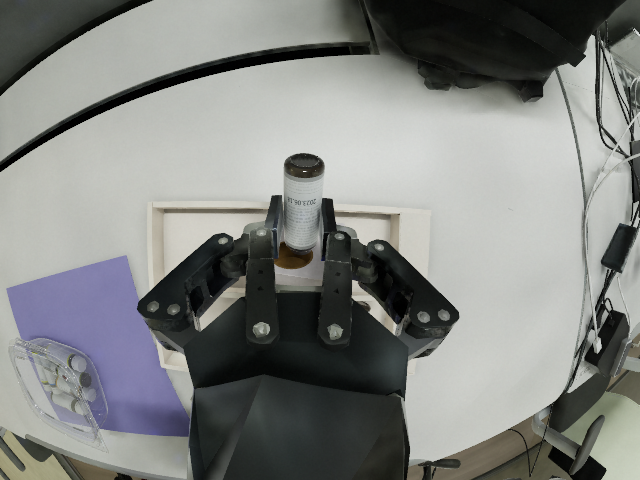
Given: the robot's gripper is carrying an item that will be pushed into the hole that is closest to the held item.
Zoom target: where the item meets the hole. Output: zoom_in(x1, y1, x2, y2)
zoom_in(200, 90, 410, 300)
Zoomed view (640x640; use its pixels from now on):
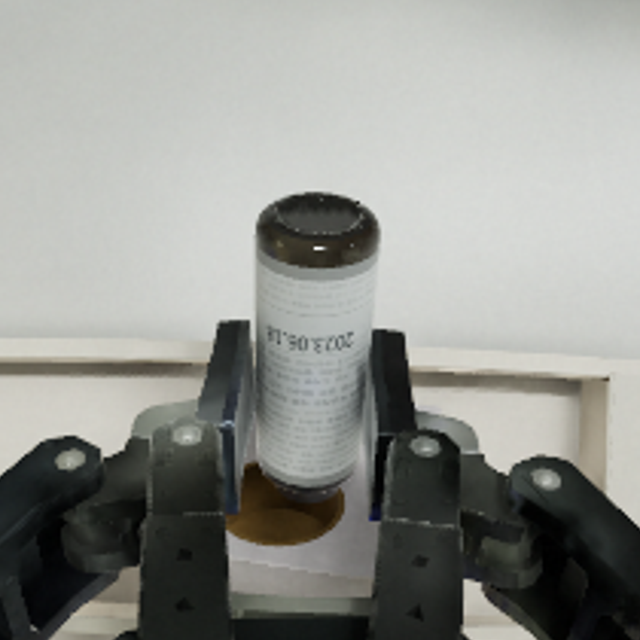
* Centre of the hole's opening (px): (278, 500)
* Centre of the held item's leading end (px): (307, 478)
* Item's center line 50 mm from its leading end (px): (314, 299)
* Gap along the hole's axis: 0.7 cm
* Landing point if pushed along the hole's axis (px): (306, 500)
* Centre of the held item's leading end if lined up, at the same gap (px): (278, 477)

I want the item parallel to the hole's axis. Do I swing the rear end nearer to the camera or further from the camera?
Further
